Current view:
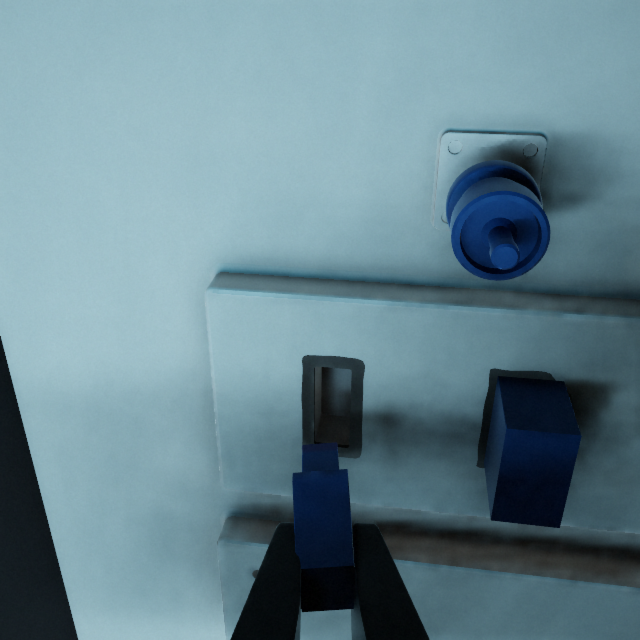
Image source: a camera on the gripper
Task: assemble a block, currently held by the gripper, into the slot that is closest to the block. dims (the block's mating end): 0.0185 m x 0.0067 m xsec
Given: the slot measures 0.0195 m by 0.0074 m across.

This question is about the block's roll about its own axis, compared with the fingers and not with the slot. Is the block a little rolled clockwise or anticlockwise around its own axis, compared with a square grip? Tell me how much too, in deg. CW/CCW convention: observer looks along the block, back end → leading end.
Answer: 6 degrees anticlockwise

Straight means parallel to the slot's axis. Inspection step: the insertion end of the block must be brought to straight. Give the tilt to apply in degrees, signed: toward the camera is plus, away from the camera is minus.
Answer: 3°

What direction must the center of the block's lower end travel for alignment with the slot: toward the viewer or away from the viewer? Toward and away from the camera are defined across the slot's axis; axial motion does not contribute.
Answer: toward

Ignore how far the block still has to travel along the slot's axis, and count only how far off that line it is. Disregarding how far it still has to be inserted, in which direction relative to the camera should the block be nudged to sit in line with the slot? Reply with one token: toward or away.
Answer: toward

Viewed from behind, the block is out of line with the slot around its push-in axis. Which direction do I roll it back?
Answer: Clockwise

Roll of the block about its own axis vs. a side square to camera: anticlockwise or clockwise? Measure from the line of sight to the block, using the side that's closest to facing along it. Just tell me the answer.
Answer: anticlockwise

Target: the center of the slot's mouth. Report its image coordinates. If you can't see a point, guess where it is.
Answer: [332, 408]

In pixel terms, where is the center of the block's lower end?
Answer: [323, 481]

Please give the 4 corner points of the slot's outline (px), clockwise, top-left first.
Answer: [313, 365], [352, 368], [349, 448], [314, 445]

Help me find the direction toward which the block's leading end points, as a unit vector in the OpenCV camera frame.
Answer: [-0.02, -0.45, 0.89]

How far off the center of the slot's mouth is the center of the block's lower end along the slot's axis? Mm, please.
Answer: 10 mm

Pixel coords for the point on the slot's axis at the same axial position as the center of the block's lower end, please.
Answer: [325, 440]

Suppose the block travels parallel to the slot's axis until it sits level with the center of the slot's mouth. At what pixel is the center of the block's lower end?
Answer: [330, 448]
